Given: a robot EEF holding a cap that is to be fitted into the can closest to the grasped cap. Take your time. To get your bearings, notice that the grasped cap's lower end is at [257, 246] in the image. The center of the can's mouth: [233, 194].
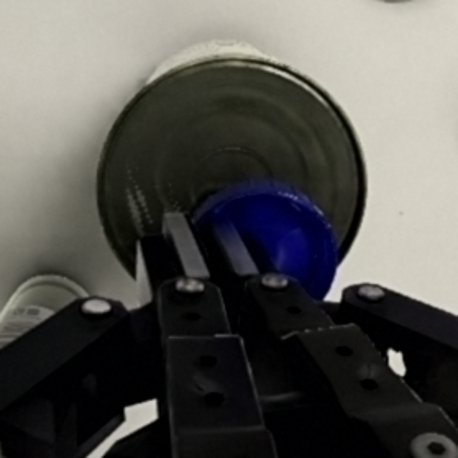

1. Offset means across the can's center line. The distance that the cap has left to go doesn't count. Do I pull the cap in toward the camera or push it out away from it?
Pull it in toward the camera, 14 mm.

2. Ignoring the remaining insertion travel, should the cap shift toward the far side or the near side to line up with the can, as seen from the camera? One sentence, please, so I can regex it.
It should shift toward the near side.

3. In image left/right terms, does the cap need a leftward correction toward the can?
Yes
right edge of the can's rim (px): [363, 169]
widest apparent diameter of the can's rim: 265 px
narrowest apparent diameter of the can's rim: 255 px
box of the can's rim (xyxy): [99, 59, 364, 316]
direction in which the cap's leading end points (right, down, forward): [0.18, -0.29, 0.94]
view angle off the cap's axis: 24°
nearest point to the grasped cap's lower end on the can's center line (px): [233, 201]
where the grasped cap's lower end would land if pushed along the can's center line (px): [255, 238]
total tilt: 3°
